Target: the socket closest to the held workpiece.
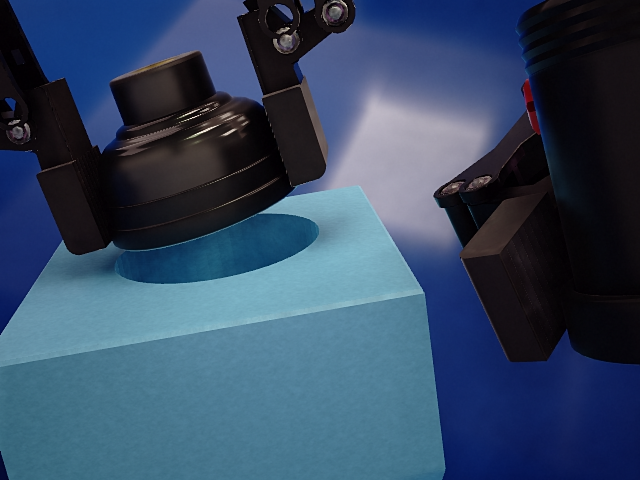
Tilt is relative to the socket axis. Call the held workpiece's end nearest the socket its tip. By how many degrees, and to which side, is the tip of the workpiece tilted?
10° to the right
